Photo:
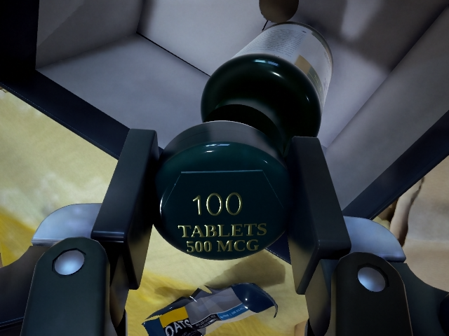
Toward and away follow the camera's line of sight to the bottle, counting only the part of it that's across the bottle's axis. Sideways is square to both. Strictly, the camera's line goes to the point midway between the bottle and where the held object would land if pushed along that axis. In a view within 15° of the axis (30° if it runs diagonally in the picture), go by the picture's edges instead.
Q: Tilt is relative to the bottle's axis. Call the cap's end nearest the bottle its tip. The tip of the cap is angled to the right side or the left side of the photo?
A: It is angled to the left side.

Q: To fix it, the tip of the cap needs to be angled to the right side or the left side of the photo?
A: It needs to be angled to the right side.

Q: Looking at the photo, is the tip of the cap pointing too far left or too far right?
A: It's pointing too far left.

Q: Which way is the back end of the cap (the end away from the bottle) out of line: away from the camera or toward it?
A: Toward it

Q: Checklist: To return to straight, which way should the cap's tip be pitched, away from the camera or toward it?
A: The tip should be pitched 11° toward the camera.

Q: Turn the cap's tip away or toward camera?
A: toward
